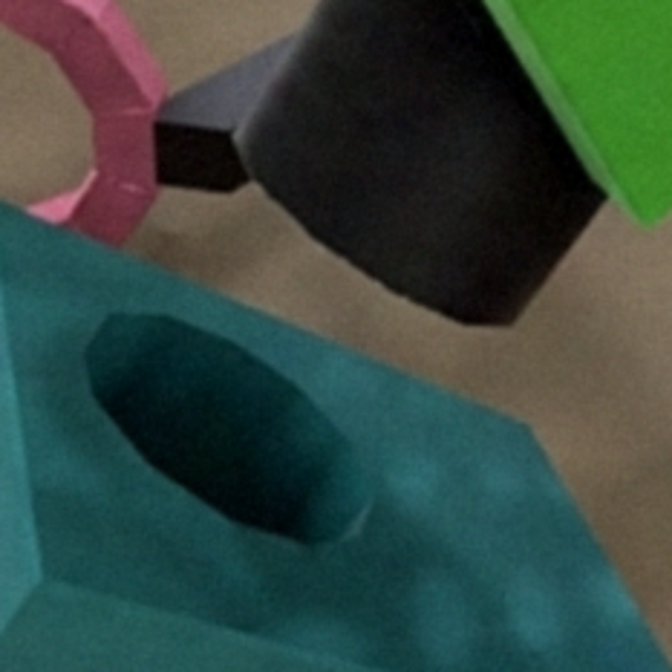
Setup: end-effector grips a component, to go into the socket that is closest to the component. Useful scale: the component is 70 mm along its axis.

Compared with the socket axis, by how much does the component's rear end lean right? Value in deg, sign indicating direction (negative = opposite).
-1
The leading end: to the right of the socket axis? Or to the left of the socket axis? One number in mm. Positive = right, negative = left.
0.1
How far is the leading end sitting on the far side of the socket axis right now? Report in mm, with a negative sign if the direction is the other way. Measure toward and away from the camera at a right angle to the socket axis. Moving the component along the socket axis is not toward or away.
4.3
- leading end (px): x=377, y=224
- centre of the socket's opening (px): x=232, y=421
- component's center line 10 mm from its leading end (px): x=448, y=122
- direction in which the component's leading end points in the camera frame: [-0.56, 0.77, 0.30]
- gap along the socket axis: 19.3 mm
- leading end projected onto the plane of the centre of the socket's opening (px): x=247, y=403
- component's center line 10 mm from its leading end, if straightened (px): x=450, y=124
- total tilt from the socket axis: 2°
